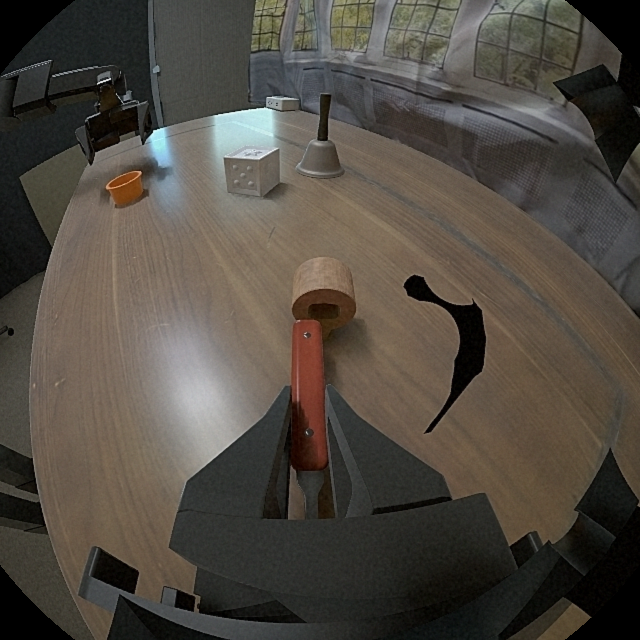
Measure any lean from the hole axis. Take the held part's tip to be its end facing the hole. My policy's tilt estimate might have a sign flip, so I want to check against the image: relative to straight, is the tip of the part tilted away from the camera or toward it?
The tip is tilted away from the camera.
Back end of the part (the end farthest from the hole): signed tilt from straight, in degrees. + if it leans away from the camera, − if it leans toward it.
-3.2°
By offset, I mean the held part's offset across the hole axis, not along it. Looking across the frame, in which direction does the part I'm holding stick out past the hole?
To the left.
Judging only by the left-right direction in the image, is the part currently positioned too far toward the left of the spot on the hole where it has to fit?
Yes
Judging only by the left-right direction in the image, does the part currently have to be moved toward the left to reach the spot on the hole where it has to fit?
No
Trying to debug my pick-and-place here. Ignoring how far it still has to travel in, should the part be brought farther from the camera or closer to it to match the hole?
Closer
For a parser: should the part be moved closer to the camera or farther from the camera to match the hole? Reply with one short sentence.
It should be moved closer to the camera.
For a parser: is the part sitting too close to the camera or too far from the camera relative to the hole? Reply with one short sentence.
It is too far from the camera.
